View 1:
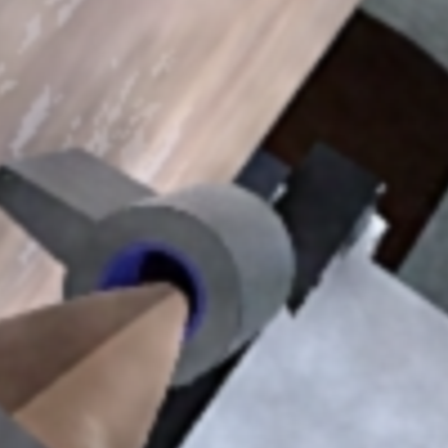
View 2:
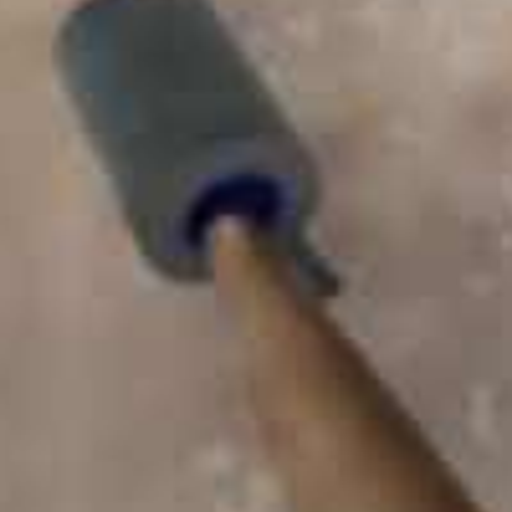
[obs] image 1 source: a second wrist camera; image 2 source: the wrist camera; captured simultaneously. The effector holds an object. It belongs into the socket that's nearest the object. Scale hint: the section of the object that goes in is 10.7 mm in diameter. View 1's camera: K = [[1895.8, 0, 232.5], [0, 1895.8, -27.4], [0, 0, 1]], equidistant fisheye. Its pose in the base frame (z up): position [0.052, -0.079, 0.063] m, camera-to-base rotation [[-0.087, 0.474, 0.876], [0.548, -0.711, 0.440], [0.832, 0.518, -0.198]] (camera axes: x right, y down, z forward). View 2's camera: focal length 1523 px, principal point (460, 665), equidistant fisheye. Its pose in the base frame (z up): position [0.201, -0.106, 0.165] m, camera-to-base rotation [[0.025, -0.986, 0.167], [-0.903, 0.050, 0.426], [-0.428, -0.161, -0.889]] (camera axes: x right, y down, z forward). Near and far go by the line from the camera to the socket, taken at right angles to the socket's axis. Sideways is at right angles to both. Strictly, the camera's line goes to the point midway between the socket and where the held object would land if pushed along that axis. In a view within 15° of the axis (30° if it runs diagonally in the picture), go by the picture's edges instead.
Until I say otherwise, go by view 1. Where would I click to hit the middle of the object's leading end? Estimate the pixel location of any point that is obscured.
(164, 306)
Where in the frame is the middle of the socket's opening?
(150, 297)
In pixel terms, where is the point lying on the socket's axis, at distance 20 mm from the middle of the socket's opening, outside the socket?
(106, 321)
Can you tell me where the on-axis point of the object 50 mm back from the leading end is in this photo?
(67, 392)
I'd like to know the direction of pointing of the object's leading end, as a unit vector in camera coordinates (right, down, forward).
[0.16, 0.00, 0.99]
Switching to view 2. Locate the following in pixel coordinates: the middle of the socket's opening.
(233, 214)
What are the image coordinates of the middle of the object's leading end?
(224, 227)
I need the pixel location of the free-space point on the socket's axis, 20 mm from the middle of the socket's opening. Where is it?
(299, 329)
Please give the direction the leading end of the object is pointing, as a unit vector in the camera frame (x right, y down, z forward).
[-0.43, -0.80, 0.42]
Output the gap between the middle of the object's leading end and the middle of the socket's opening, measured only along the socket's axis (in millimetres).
3 mm
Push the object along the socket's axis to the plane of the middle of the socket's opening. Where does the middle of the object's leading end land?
(215, 210)
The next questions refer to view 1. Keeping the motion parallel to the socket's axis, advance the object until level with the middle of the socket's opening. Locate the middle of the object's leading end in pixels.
(170, 303)
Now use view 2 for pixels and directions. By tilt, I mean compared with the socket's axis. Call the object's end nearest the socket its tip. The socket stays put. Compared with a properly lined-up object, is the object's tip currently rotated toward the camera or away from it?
The tip is rotated 3° away from the camera.
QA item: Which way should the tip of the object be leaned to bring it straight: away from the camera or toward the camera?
The tip should be leaned 3° toward the camera.
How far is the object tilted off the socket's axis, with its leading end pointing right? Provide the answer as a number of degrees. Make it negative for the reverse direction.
1
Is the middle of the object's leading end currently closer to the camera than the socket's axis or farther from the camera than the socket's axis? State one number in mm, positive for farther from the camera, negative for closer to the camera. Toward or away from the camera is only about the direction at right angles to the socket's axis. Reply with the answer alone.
-2
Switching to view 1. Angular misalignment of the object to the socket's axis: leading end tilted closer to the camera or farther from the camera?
farther
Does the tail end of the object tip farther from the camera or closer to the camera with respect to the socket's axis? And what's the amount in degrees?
closer, 2 degrees
